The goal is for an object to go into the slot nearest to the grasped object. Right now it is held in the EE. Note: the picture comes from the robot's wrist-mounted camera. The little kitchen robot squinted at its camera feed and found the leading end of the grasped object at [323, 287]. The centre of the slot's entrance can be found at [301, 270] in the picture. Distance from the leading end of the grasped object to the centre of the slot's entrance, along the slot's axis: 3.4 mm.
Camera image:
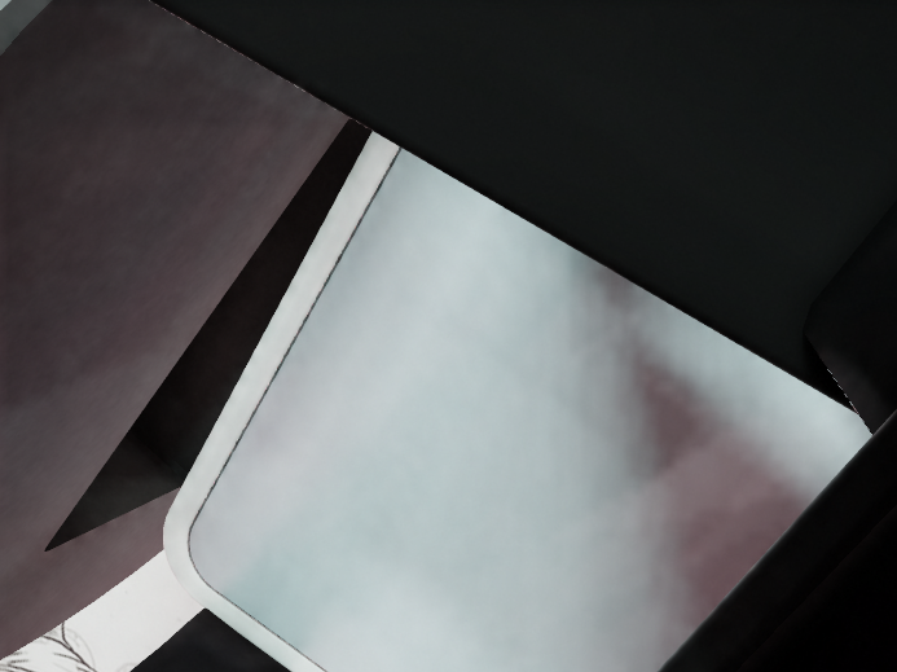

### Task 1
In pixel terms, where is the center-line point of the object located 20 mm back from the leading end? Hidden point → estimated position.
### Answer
[483, 399]
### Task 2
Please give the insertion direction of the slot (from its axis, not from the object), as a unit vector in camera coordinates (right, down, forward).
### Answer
[-0.75, -0.65, 0.09]
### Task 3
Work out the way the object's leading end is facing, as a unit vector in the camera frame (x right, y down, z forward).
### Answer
[-0.82, -0.57, 0.06]
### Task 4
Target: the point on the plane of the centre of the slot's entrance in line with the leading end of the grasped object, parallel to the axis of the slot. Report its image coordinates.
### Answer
[298, 265]
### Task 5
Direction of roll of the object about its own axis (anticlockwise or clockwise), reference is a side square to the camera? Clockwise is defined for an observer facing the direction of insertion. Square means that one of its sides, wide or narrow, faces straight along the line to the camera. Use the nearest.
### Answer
Anticlockwise
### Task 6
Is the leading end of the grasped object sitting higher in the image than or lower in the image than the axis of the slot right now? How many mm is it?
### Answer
0 mm
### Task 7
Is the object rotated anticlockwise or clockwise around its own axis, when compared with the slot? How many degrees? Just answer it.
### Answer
Anticlockwise, 7°
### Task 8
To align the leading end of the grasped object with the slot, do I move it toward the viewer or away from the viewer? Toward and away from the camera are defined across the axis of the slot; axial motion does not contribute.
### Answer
Away
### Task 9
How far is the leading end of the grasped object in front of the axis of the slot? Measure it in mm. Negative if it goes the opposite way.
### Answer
2
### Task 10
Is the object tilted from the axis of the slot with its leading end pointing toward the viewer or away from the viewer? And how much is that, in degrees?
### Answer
Toward, 1°
